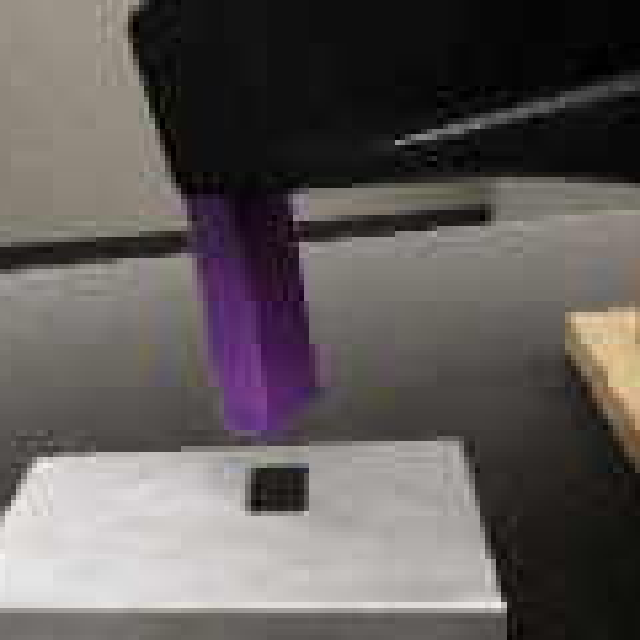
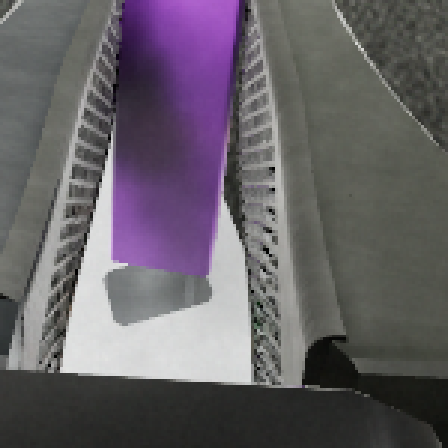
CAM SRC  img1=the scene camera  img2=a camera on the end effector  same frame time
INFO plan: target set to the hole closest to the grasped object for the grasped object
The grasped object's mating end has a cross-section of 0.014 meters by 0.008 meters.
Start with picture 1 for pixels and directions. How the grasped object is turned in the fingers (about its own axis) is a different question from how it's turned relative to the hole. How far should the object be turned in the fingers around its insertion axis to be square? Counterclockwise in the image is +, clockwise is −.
6°
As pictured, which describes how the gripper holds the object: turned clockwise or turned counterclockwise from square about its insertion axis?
It's held turned clockwise from square.
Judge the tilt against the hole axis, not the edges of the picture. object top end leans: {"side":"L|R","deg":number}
{"side":"L","deg":4}
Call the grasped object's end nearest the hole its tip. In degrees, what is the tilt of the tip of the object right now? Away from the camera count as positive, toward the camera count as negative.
-2°
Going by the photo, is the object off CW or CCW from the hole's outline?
It's off 27° CW.
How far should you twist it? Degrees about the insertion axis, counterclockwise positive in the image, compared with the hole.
+27
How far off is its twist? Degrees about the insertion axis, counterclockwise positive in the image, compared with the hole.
-27
